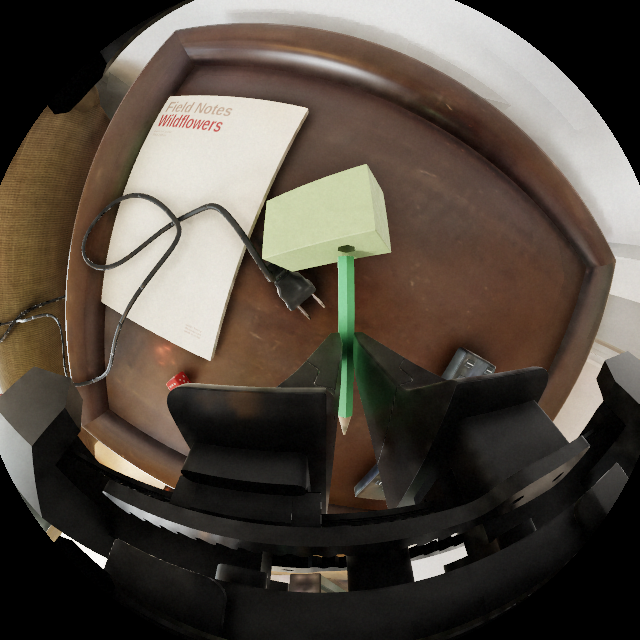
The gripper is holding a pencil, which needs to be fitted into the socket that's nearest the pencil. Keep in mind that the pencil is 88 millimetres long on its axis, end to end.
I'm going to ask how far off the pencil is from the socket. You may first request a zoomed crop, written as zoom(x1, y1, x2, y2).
zoom(280, 220, 390, 330)
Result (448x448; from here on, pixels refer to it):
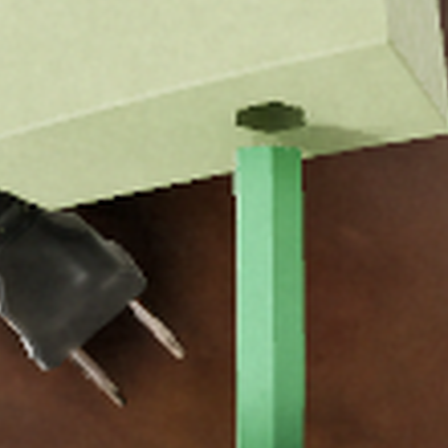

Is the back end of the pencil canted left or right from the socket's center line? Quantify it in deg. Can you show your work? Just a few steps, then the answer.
Leading end at (267, 149)
20 mm back along its center line: (269, 332)
If it were straight, that would be at (274, 328)
The difference has a component of 4.8 px left
At about 9.37 px/mm, that's 4.8 / 9.37 = 0.5 mm
Its back end leans asin(0.5 / 20) = 1° that way, so its leading end points right
=> left, 1°

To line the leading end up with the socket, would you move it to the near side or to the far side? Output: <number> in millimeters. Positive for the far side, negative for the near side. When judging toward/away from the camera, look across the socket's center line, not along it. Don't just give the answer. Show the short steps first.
Leading end at (267, 149), socket at (271, 117)
Gap along the axis ≈ 2.4 mm
Pushed straight in, it lands at (266, 130)
Its miss has a component of 12.0 px to the far side
Scale that way ≈ 3.66 px/mm
Offset = 12.0 / 3.66 = 3.3 mm
=> -3.3

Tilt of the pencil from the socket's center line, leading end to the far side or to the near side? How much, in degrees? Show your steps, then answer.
If it were straight, the pencil would be seen about 68° from end-on
It's seen about 82° from end-on
Its back end leans 82 - 68 = 14° to the far side, so its leading end points to the near side
=> near side, 14°
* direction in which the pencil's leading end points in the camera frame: [-0.01, -0.99, -0.12]
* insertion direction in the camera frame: [-0.01, -0.99, 0.12]
